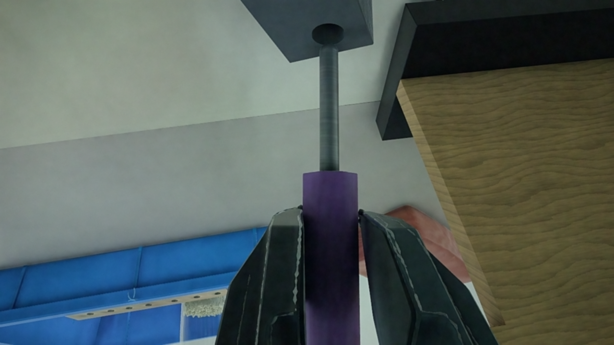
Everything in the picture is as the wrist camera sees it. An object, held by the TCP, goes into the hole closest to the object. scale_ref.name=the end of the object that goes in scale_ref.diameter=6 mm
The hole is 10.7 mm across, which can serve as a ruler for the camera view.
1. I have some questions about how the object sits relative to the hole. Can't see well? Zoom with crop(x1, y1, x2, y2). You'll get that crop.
crop(250, 0, 400, 150)
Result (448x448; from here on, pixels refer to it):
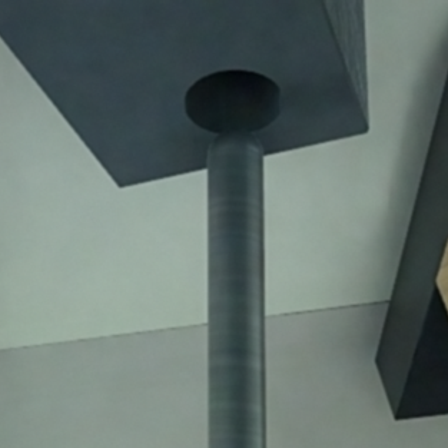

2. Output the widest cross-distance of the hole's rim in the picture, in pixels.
100 px

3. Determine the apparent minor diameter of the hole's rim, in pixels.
64 px

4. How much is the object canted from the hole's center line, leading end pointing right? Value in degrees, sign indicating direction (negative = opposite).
0

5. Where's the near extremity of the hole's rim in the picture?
(233, 69)

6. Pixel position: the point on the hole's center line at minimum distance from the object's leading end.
(233, 129)

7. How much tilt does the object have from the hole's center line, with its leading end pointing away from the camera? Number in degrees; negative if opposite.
-8

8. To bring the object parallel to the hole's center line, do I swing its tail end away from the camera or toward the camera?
toward

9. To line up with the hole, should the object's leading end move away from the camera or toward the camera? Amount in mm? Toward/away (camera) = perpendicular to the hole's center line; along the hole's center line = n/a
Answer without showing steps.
toward, 0.4 mm

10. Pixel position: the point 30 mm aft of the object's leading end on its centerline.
(236, 405)

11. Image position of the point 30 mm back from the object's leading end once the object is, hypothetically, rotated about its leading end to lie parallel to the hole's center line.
(235, 393)

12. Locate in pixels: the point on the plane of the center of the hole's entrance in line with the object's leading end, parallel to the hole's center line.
(235, 105)

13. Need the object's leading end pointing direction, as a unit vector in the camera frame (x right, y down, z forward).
[0.00, -0.99, 0.14]

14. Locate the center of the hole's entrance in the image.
(233, 103)

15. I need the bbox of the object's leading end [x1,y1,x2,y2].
[211, 119, 259, 143]

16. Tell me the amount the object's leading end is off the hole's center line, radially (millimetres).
0.4 mm
